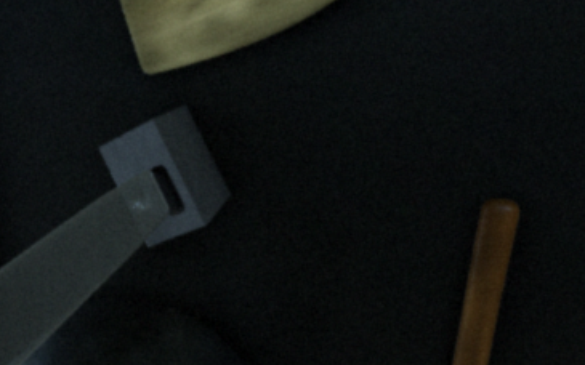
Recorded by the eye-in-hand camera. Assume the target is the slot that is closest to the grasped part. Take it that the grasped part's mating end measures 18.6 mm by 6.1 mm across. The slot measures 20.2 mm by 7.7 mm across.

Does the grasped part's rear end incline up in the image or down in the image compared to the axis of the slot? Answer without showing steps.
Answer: up
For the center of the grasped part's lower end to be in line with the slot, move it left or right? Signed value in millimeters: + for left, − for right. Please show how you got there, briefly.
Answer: Leading end at (155, 192), slot at (166, 190)
Gap along the axis ≈ 8.8 mm
Pushed straight in, it lands at (163, 186)
Its miss has a component of 3.3 px left
Scale that way ≈ 2.61 px/mm
Offset = 3.3 / 2.61 = 1.3 mm
=> -1.3
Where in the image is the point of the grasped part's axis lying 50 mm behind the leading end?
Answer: (108, 230)
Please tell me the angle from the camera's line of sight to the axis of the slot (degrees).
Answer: 23°
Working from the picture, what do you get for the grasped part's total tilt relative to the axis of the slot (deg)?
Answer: 5°
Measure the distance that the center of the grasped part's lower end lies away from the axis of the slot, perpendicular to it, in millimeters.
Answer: 1.9 mm
